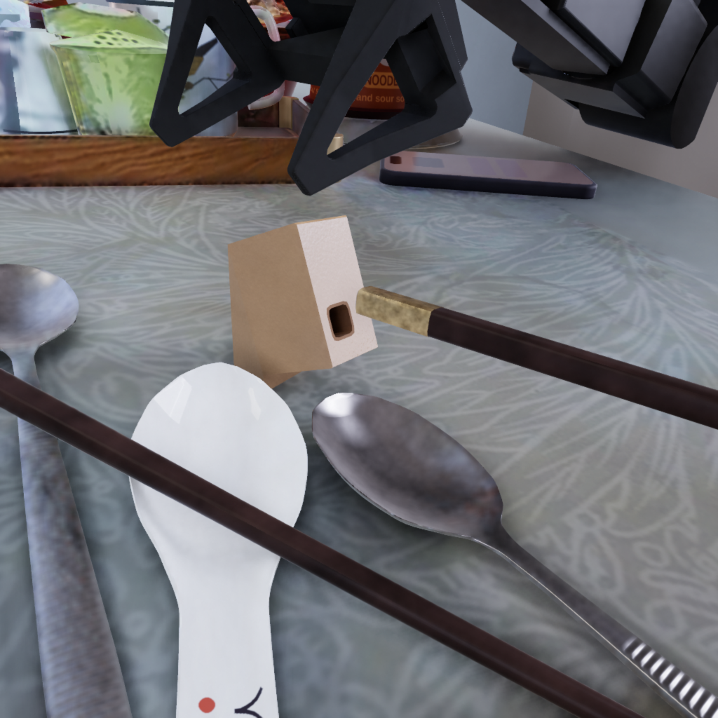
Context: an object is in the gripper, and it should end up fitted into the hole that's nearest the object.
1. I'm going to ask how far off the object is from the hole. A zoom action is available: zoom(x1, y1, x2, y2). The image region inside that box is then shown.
zoom(220, 180, 450, 410)
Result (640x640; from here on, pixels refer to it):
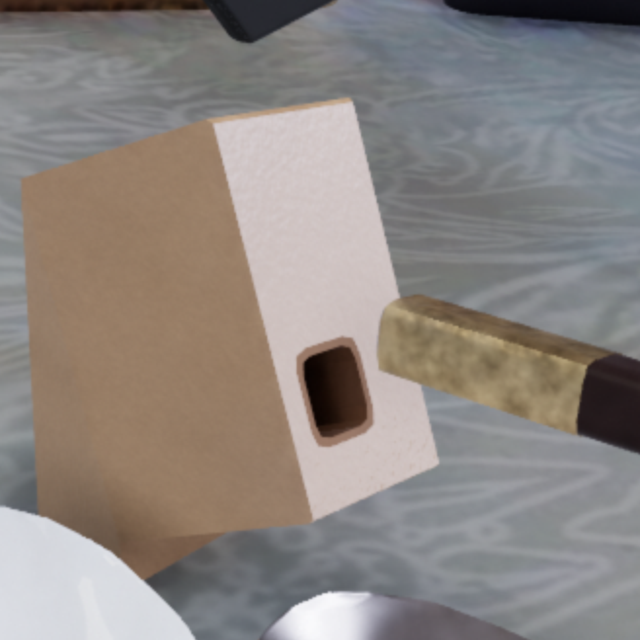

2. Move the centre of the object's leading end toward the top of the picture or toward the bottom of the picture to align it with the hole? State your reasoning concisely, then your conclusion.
Leading end at (393, 330), hole at (335, 391)
Gap along the axis ≈ 14.3 mm
Pushed straight in, it lands at (281, 351)
Its miss has a component of 48.7 px toward the top of the picture
Scale that way ≈ 10.0 px/mm
Offset = 48.7 / 10.0 = 4.9 mm
=> Down

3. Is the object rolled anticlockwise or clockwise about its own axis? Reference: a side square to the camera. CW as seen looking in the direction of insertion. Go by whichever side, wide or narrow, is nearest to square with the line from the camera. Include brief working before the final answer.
Across its leading end, its midline runs from (389, 366) to (398, 293)
Square to the camera, that would run from (382, 366) to (405, 294)
So it's rolled about 18° anticlockwise
=> Anticlockwise

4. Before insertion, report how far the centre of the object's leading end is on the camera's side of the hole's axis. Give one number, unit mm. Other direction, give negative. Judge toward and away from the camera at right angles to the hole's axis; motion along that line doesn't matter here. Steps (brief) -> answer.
Leading end at (393, 330), hole at (335, 391)
Gap along the axis ≈ 14.3 mm
Pushed straight in, it lands at (281, 351)
Its miss has a component of 46.5 px nearer to the camera
Scale that way ≈ 6.58 px/mm
Offset = 46.5 / 6.58 = 7.1 mm
=> 7.1

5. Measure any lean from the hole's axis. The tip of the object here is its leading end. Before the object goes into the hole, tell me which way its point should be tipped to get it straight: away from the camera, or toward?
Away

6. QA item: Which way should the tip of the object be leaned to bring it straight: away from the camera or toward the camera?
The tip should be leaned 3° away from the camera.

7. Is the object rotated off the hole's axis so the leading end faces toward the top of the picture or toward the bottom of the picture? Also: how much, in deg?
Up, 23°

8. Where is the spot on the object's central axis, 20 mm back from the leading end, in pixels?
(579, 388)

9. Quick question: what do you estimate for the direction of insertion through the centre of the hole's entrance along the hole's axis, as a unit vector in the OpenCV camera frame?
[-0.77, 0.08, 0.63]

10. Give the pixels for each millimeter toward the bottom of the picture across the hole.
9.8

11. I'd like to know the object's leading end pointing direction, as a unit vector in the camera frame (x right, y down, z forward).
[-0.80, -0.30, 0.51]

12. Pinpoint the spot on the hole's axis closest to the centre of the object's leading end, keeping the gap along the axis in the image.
(447, 373)
